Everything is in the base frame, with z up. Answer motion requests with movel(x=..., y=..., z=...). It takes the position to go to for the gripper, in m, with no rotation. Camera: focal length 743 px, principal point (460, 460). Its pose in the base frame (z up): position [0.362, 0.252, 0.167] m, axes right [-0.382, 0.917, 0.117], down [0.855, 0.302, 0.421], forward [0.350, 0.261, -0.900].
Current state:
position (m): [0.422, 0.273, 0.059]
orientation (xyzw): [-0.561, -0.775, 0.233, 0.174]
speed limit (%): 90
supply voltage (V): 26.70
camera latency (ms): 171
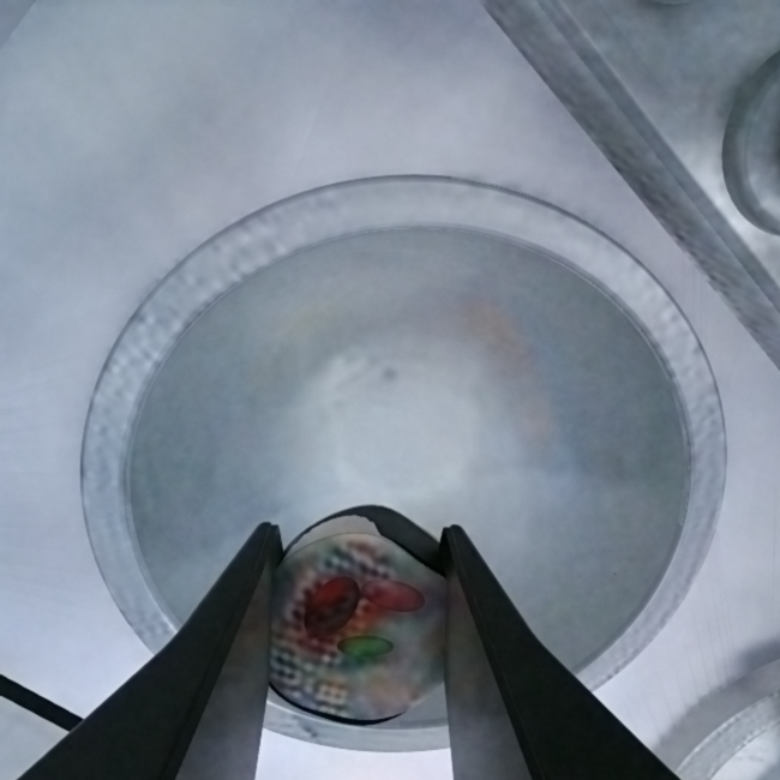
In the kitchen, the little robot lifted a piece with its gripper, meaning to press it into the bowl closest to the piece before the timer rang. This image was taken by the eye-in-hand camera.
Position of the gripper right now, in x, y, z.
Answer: [0.422, 0.273, 0.059]
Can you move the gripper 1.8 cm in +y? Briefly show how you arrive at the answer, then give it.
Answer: Now at [0.422, 0.273, 0.059]
Move by [0.000, 0.018, 0.000]
x: 0.422 + 0.000 = 0.422
y: 0.273 + 0.018 = 0.291
z: 0.059 + 0.000 = 0.059
Final answer: movel(x=0.422, y=0.291, z=0.059)
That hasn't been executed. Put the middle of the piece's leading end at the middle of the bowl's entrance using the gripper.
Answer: movel(x=0.429, y=0.290, z=0.012)
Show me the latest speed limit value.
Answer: 90%
